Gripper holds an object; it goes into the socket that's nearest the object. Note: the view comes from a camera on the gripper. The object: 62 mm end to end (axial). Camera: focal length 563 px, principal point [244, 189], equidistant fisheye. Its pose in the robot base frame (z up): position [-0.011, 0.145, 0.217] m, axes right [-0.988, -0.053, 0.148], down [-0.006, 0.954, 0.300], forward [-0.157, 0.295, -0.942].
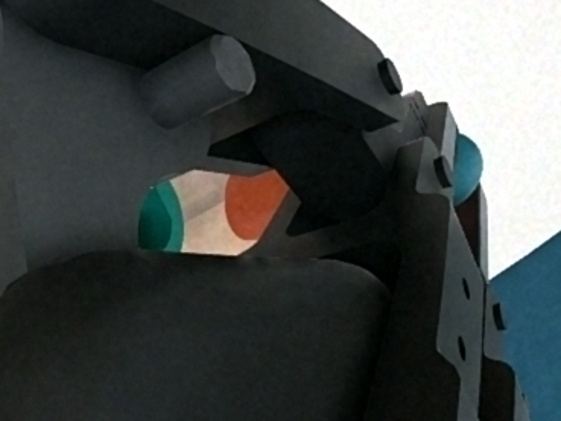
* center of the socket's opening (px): [149, 217]
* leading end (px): [244, 203]
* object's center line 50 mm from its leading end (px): [434, 182]
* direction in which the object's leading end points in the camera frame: [-0.84, 0.11, 0.54]
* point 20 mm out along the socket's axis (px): [207, 205]
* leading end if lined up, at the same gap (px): [242, 197]
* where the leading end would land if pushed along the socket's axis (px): [150, 223]

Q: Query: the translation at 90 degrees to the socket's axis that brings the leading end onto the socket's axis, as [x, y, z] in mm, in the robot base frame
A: [0.3, -1.6, -0.6]

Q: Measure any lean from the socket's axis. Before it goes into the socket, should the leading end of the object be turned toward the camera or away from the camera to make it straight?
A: toward

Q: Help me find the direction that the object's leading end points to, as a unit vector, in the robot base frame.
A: [0.74, 0.30, -0.60]

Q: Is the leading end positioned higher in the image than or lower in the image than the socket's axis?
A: lower

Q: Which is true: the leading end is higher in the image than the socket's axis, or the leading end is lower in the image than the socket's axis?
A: lower

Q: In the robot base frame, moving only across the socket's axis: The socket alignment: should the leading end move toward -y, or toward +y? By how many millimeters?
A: -y, 1.6 mm

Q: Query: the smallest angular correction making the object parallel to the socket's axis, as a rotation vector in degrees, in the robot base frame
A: [4, -5, 2]
